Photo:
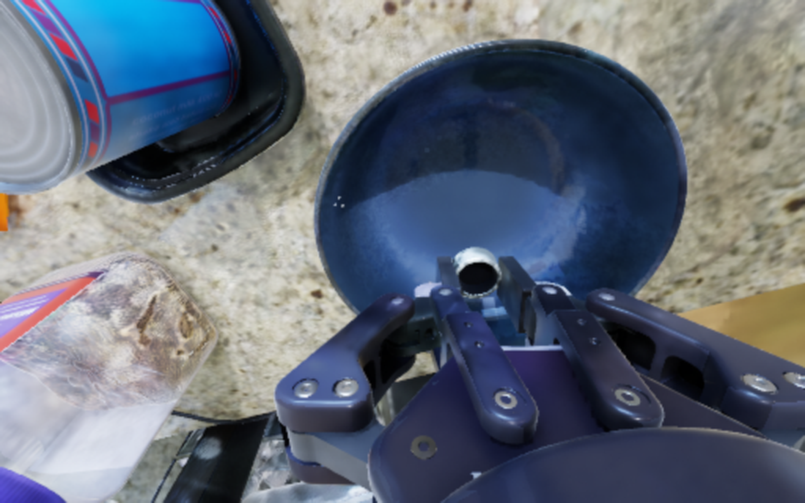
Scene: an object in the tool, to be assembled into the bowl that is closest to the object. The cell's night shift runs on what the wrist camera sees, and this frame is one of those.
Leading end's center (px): x=473, y=267
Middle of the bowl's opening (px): x=488, y=247
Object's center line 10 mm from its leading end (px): x=476, y=278
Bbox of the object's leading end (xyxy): [450, 247, 496, 286]
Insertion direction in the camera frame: [0.05, -0.56, 0.82]
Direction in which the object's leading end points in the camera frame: [0.01, -0.49, 0.87]
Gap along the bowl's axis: 3 mm
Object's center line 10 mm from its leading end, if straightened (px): x=475, y=279
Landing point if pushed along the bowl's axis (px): x=472, y=263
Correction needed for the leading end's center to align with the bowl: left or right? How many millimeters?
Right, 9 mm
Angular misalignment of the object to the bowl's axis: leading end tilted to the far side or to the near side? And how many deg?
Far side, 4 degrees
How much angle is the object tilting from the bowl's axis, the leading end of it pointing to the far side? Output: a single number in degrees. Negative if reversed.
+4
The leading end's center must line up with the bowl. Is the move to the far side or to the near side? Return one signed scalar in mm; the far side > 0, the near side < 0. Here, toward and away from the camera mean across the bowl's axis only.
-7
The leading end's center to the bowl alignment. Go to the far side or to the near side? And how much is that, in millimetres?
Near side, 7 mm
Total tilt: 6 degrees
